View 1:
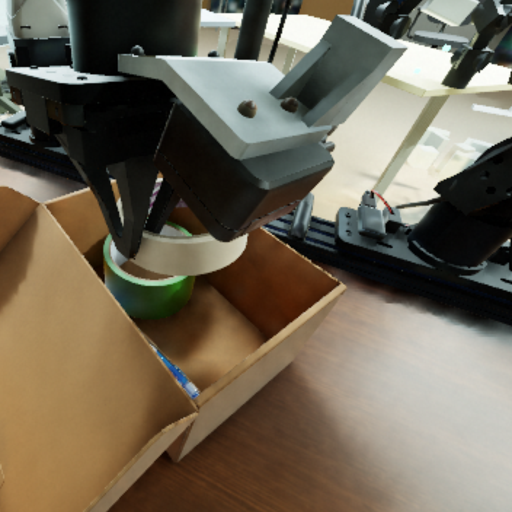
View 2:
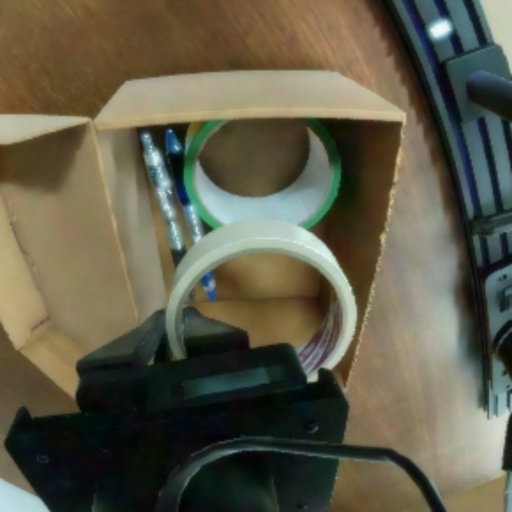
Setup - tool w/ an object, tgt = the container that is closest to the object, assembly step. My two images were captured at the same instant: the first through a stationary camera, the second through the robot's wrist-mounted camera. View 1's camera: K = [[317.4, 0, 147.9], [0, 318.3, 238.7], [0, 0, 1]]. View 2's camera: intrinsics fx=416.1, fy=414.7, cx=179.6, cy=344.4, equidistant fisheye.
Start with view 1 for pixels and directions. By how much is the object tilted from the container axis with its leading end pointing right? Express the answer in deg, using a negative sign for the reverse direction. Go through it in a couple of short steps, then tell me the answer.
Leading end at (181, 234)
20 mm back along its center line: (181, 209)
If it were straight, that would be at (185, 211)
The difference has a component of 4.2 px left
At about 1.48 px/mm, that's 4.2 / 1.48 = 2.8 mm
Its tail end leans asin(2.8 / 20) = 8° that way, so its leading end points right
Final answer: 8
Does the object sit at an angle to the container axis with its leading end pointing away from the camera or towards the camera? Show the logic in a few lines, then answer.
If it were straight, the object would be seen about 49° from end-on
It's seen about 56° from end-on
Its tail end leans 56 - 49 = 7° away from the camera, so its leading end points towards the camera
Final answer: Towards
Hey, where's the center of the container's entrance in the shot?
(177, 241)
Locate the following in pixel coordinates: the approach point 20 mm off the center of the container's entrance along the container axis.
(181, 220)
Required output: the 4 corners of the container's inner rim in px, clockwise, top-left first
(44, 205), (170, 164), (339, 286), (192, 402)
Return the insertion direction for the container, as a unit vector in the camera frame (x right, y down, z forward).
[-0.06, 0.73, 0.68]
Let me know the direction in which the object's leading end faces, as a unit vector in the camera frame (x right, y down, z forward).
[0.06, 0.82, 0.58]
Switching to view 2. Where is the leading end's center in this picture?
(258, 301)
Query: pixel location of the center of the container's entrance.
(255, 287)
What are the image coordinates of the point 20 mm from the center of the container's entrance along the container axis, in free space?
(259, 313)
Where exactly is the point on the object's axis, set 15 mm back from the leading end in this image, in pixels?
(260, 317)
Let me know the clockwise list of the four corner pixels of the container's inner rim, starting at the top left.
(94, 132), (400, 119), (345, 386), (158, 396)
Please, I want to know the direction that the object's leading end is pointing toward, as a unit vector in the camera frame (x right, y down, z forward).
[0.07, -0.60, 0.80]
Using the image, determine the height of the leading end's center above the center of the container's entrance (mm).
8.9
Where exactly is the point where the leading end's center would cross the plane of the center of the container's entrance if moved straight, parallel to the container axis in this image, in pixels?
(256, 290)
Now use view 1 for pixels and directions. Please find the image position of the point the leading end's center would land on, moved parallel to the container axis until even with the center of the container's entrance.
(179, 243)
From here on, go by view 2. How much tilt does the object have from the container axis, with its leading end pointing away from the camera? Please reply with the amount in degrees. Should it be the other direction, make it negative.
10
